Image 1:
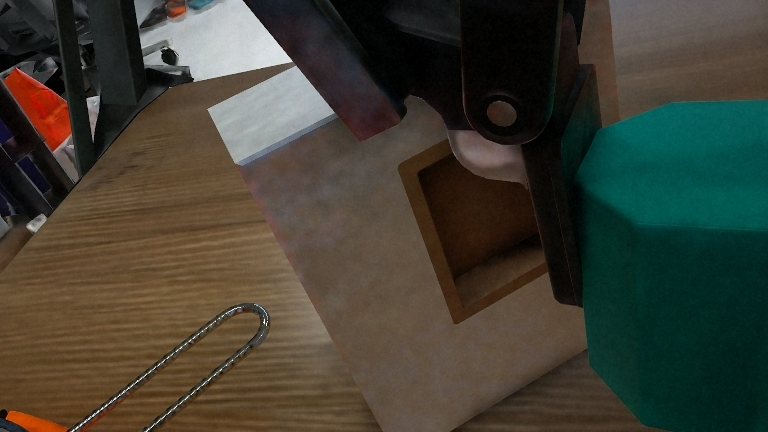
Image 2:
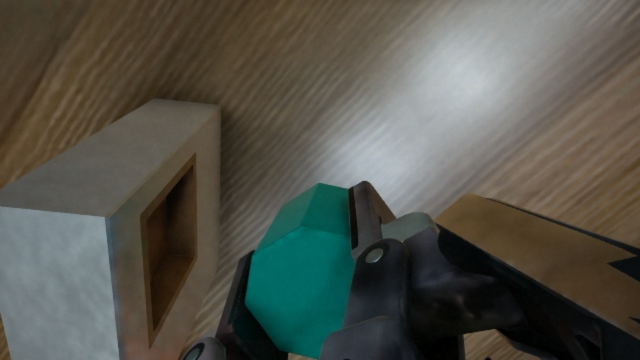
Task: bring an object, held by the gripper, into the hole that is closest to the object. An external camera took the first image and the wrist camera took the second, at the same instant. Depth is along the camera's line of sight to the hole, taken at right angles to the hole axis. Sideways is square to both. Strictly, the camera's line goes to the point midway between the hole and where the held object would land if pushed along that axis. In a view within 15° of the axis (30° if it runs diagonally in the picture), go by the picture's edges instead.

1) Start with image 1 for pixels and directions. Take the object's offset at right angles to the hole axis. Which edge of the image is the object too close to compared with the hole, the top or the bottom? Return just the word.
top
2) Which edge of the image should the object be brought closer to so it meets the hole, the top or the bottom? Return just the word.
bottom
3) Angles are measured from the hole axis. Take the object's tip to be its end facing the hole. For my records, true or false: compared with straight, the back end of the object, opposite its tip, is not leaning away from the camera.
True
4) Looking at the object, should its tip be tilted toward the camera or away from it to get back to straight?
toward
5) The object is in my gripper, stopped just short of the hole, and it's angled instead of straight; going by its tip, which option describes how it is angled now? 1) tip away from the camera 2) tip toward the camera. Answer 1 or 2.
1
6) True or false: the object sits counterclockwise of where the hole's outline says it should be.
False.
